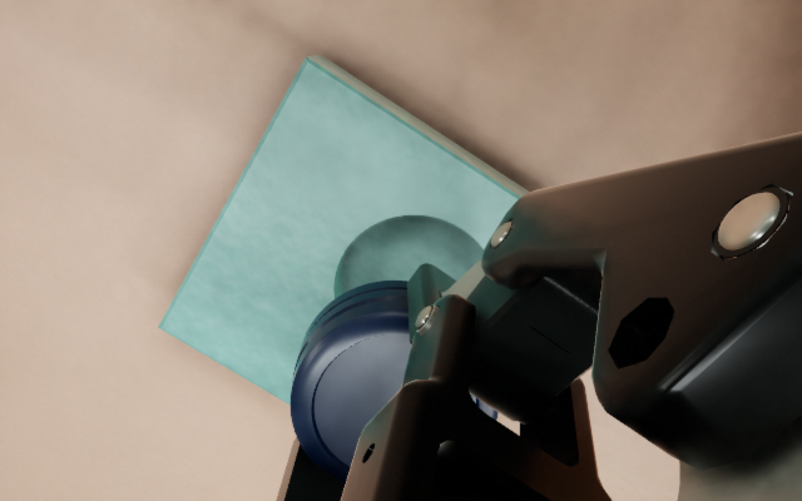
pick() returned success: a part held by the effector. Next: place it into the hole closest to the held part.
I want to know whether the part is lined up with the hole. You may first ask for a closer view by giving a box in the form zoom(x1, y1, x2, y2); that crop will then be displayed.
zoom(150, 110, 520, 480)
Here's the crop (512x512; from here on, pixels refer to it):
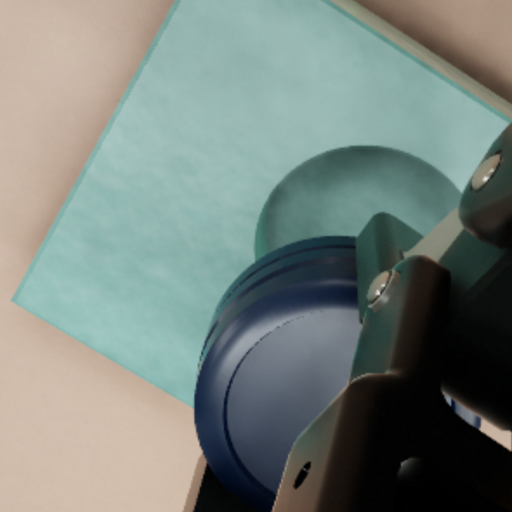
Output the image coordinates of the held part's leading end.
(335, 356)
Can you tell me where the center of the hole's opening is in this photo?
(366, 255)
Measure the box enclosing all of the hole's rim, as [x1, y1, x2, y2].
[254, 145, 481, 356]
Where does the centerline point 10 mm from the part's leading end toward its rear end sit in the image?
(337, 384)
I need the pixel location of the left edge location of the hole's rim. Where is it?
(255, 233)
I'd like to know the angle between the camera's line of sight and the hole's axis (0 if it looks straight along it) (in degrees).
23°
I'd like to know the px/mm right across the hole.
4.9
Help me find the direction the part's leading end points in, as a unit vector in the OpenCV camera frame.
[-0.05, -0.29, 0.96]
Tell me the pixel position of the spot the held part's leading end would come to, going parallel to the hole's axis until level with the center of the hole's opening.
(350, 284)
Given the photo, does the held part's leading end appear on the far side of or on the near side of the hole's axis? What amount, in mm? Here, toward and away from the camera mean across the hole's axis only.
far side, 7 mm
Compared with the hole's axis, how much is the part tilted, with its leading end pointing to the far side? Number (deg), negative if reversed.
4
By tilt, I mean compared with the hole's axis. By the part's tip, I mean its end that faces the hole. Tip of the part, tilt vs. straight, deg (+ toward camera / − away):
-4°
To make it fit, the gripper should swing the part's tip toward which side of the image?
Right
